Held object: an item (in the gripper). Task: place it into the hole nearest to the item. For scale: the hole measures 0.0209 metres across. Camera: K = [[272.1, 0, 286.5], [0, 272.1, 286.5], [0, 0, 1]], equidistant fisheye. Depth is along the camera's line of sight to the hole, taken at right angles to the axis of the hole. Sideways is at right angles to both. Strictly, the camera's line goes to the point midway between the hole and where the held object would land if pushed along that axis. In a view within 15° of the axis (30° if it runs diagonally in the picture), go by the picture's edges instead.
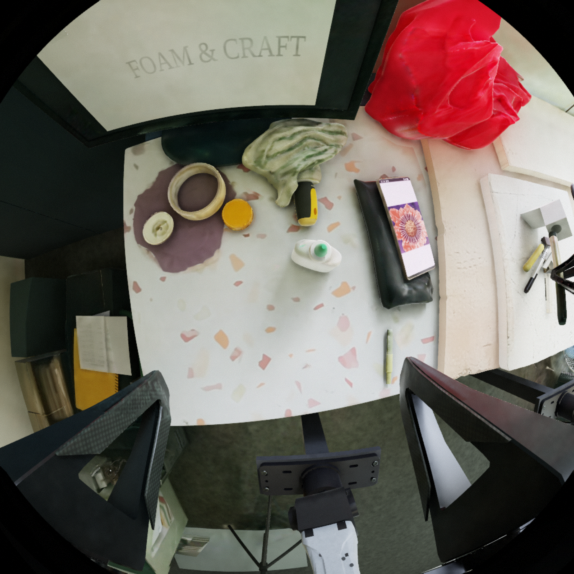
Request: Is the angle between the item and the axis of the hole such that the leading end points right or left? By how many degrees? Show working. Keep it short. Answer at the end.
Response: Leading end at (552, 233)
50 mm back along its center line: (556, 258)
If it were straight, that would be at (558, 258)
The difference has a component of 1.8 px left
At about 0.57 px/mm, that's 1.8 / 0.57 = 3.2 mm
Its tail end leans asin(3.2 / 50) = 4° that way, so its leading end points right
So: 4 degrees right
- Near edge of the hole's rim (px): (555, 224)
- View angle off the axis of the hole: 49 degrees
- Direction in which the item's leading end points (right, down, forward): [0.38, -0.86, 0.35]
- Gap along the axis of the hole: 4.2 mm
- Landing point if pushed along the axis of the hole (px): (551, 231)
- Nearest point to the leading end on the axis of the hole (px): (556, 231)
